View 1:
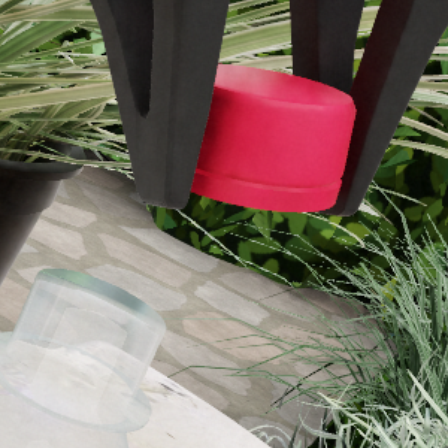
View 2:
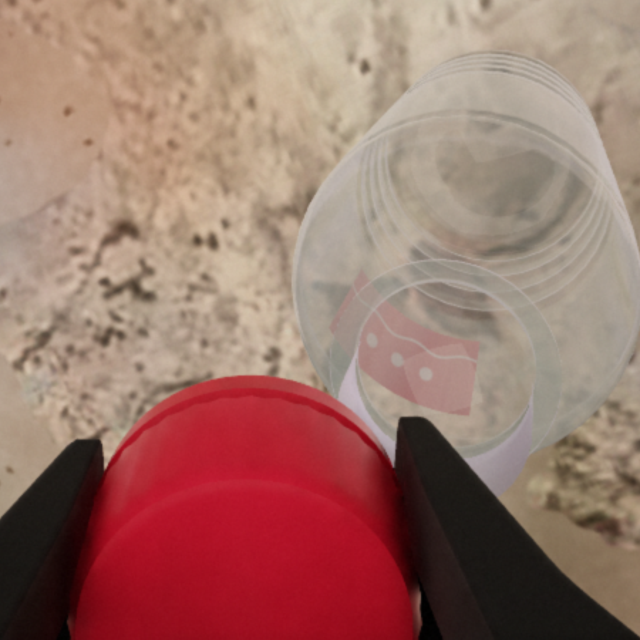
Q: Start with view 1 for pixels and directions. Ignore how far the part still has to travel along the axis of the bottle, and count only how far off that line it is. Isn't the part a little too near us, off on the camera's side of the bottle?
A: No

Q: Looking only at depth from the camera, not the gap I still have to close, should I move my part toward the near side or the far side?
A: Toward the near side.

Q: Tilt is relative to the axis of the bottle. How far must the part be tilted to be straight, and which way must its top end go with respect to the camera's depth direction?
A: 5 degrees, top end away from the camera

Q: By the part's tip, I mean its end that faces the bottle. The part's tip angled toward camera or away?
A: away

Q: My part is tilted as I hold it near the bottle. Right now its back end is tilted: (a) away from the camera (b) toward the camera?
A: b

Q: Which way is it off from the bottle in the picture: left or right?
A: Right

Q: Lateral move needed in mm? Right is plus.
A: -14.6 mm

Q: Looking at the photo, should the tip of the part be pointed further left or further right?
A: It should be pointed further left.
